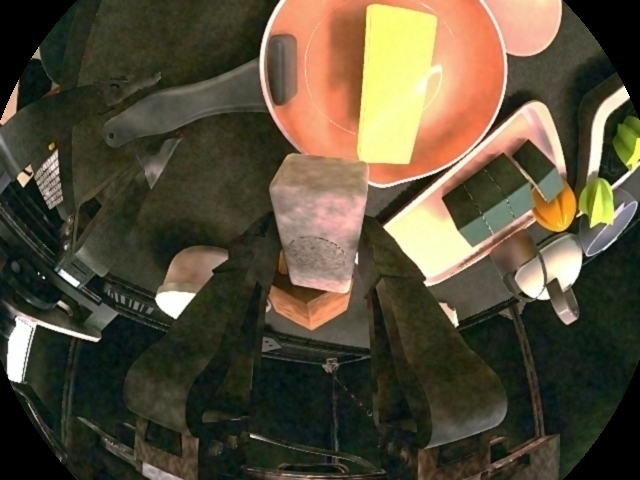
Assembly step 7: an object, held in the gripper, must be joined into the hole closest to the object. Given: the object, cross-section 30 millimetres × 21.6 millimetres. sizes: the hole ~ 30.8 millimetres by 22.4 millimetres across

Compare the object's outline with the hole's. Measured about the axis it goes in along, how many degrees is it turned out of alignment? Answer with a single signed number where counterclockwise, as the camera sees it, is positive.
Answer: -13 degrees
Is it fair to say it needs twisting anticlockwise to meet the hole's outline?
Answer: Yes
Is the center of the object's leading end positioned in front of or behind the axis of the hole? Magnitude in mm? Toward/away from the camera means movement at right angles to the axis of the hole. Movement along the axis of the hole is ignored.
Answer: In front, 11.9 mm
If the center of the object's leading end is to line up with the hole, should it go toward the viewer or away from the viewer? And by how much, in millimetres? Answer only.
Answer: Away, 11.9 mm
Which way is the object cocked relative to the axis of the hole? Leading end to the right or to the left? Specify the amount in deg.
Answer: 0°
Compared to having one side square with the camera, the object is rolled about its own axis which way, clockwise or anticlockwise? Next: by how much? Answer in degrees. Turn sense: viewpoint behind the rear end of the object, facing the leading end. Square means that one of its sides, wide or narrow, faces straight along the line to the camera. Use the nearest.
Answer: Clockwise, 12°
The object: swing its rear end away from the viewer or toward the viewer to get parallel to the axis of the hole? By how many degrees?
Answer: 0°
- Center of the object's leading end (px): [322, 273]
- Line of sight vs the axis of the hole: 34°
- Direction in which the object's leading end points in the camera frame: [0.01, 0.61, 0.79]
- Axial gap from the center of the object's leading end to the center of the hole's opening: 1.0 mm
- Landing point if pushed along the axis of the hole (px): [322, 273]
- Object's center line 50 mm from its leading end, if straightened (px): [322, 201]
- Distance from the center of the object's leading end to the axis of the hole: 14.2 mm
